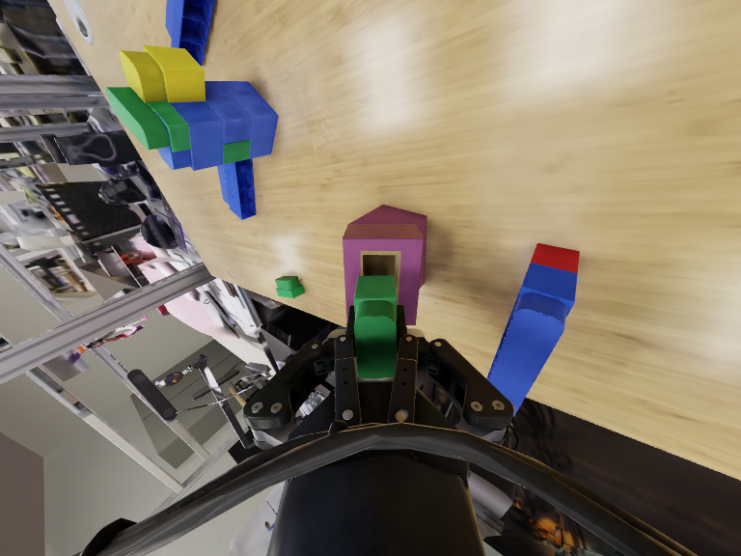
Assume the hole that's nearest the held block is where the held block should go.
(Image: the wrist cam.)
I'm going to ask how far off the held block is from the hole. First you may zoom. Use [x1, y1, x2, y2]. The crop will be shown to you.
[270, 240, 450, 420]
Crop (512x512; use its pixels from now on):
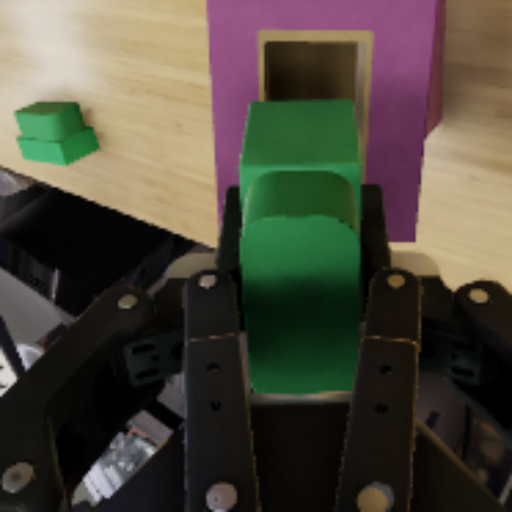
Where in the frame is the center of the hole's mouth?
(313, 132)
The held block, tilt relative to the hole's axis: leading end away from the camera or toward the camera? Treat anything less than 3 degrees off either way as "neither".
neither
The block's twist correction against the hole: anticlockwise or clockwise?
The twist correction is clockwise.
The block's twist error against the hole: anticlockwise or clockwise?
The twist error is anticlockwise.
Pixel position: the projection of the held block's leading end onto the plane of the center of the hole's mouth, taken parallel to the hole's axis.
(303, 163)
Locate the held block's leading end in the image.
(303, 189)
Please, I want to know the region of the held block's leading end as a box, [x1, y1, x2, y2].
[249, 99, 353, 268]
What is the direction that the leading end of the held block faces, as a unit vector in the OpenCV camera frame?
[0.03, -0.44, 0.90]
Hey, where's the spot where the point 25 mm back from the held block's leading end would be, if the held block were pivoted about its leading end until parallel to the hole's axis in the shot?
(303, 236)
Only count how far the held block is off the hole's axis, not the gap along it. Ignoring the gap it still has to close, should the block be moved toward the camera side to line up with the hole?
Yes
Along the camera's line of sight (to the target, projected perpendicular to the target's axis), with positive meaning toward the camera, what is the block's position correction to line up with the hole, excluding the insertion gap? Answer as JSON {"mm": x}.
{"mm": 12.1}
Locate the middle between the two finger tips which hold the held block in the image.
(302, 215)
